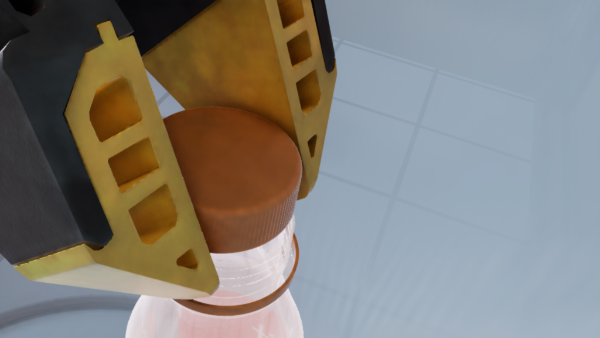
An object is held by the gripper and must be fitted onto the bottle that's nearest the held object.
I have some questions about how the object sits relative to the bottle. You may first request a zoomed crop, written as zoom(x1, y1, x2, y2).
zoom(120, 48, 410, 338)
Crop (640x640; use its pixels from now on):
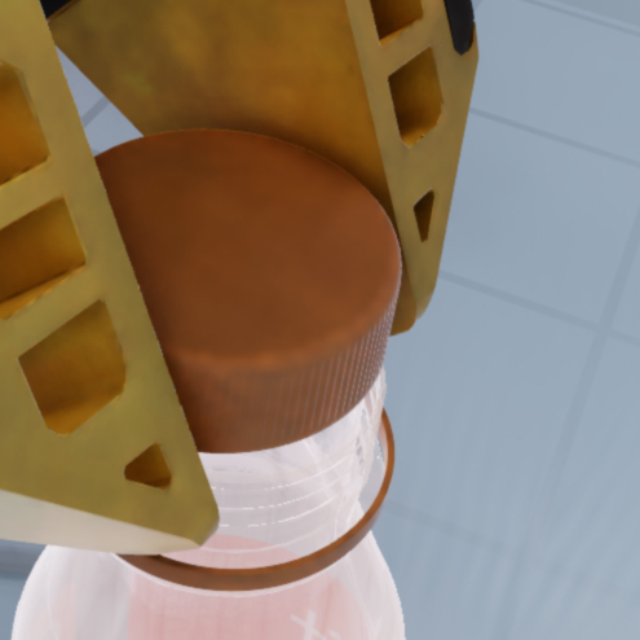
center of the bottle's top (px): [239, 366]
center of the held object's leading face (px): [216, 318]
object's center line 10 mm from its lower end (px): [223, 255]
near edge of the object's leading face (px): [202, 454]
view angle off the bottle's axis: 44°
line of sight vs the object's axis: 45°
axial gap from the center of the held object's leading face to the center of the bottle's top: 3.4 mm
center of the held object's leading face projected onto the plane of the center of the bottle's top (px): [214, 339]
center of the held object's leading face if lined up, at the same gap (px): [241, 346]
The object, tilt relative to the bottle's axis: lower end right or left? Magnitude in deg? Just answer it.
left, 1°
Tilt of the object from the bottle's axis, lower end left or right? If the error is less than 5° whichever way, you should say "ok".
ok
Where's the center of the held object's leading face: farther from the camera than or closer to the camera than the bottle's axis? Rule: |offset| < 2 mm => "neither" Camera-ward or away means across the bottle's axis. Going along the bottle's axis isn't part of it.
farther
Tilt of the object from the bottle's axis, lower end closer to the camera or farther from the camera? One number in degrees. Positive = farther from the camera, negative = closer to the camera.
1
